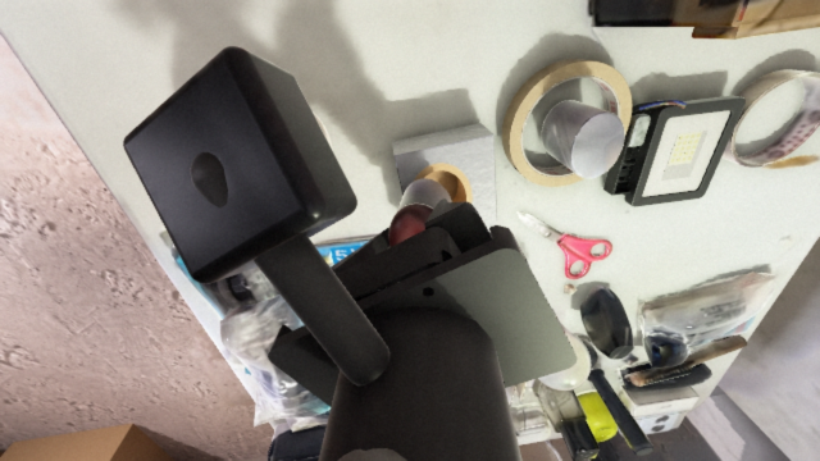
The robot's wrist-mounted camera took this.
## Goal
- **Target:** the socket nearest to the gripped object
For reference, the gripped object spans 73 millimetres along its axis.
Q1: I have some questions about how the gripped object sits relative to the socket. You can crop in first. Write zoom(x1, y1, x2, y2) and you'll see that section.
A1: zoom(340, 120, 500, 280)
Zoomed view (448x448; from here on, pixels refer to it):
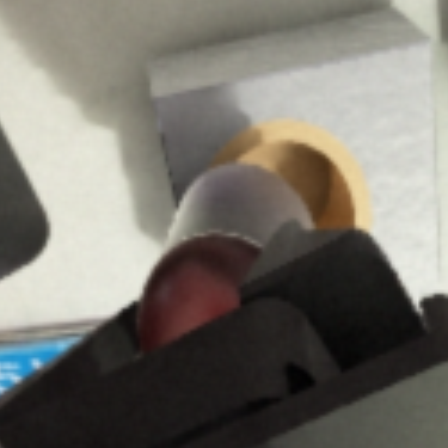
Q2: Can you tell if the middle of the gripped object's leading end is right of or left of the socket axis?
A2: left
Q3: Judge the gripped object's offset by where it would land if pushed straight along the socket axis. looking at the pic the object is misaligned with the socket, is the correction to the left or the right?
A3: to the right
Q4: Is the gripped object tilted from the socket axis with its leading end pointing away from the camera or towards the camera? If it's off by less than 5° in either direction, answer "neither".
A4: away
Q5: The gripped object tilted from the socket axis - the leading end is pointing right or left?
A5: right
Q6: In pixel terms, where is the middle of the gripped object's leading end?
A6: (245, 251)
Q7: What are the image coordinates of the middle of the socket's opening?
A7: (284, 223)
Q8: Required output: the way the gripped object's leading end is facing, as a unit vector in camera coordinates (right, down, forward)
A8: [0.12, -0.36, 0.93]
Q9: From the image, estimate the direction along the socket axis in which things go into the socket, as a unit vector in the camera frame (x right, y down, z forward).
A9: [-0.10, -0.53, 0.84]
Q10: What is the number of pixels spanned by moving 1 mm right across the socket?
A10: 3.5
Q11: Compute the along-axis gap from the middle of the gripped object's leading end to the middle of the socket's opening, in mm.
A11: 15.4
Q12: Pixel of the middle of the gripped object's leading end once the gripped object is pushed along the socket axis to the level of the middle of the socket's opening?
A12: (238, 226)
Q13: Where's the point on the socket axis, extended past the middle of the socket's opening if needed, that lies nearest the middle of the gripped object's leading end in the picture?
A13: (294, 248)
